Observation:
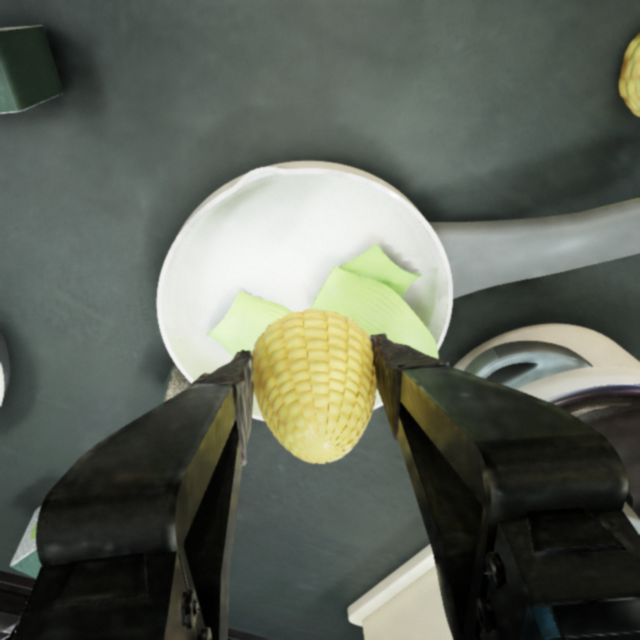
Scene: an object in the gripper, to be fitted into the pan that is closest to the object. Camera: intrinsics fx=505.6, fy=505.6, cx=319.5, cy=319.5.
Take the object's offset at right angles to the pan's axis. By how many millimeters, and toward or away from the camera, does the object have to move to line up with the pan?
11.5 mm away from the camera.
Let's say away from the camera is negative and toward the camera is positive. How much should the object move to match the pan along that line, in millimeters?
-11.5 mm
